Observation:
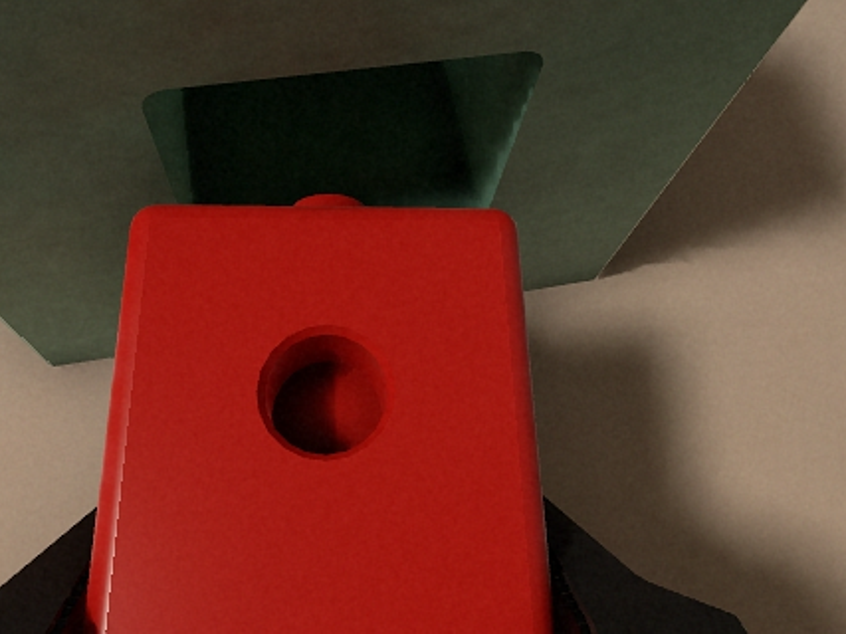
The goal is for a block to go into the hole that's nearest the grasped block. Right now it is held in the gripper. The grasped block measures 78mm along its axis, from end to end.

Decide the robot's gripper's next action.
Swing the block's tail end 9° right, pivoting on its leading end. Move the block 2.5 mm right and 4.0 mm towards the camera. Then push it straight in.
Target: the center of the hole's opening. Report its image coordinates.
(347, 175)
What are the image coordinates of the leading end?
(329, 204)
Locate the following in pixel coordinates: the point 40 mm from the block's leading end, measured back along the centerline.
(326, 585)
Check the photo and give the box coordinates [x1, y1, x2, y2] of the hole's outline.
[135, 48, 549, 267]
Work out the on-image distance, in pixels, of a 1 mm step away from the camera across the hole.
4.5
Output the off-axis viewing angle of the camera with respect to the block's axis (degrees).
63°
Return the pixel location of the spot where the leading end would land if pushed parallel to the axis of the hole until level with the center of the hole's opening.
(328, 196)
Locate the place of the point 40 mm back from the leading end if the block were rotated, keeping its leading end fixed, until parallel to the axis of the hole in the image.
(395, 577)
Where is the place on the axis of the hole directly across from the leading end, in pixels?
(348, 183)
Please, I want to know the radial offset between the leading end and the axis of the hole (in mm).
4.7 mm
